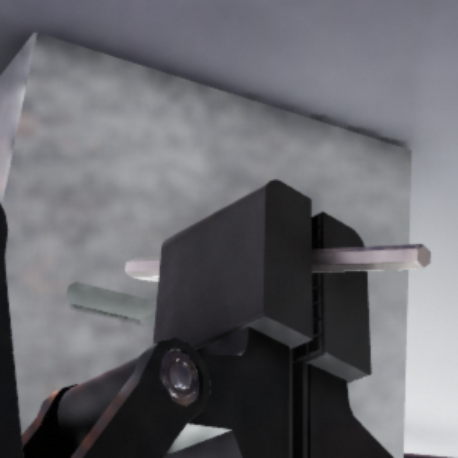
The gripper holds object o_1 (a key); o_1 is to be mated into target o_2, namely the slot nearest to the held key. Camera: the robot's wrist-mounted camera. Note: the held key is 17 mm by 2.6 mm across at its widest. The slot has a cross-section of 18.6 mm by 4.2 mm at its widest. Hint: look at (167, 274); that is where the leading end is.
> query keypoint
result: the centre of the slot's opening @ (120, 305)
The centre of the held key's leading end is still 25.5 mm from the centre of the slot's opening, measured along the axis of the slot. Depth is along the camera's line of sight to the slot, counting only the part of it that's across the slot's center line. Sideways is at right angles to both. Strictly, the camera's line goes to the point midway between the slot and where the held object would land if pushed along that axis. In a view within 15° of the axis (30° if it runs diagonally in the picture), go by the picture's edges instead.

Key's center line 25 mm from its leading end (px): (282, 271)
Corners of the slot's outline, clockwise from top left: (68, 280), (173, 305), (170, 329), (64, 305)
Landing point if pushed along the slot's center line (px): (103, 309)
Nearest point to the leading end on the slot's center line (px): (185, 270)
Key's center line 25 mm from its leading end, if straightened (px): (247, 230)
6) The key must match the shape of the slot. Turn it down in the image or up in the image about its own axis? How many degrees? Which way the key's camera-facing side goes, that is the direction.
8° up
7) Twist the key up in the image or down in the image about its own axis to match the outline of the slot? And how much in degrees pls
8° up
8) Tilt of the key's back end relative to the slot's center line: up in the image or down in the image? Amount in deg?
15° down
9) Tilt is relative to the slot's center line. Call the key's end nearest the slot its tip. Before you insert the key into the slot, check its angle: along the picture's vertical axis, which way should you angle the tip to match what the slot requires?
Down
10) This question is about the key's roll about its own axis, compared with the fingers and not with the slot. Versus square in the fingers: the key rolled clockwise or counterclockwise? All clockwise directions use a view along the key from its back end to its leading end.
Counterclockwise
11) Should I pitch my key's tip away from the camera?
Yes.
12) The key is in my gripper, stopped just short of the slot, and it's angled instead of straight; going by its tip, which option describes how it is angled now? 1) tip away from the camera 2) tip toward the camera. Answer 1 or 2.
2
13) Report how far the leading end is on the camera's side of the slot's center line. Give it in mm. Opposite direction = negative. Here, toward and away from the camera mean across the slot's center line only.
+2.9
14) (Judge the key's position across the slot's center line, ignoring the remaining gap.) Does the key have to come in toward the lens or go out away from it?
out
